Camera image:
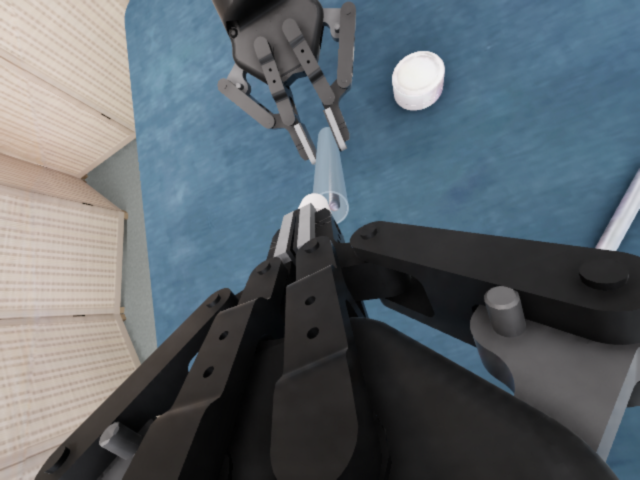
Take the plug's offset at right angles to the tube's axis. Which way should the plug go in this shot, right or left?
It should go right.
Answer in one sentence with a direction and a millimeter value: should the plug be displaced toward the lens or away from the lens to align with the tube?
It should be displaced 2 mm away from the lens.
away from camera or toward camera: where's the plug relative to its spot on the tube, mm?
toward camera, 2 mm
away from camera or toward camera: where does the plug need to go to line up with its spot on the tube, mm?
away from camera, 2 mm
